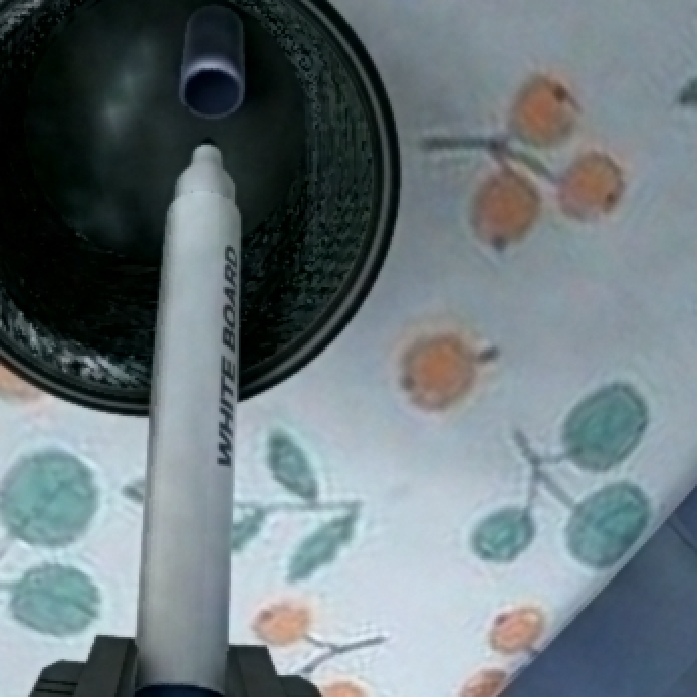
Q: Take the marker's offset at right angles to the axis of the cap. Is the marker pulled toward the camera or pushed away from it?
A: pulled
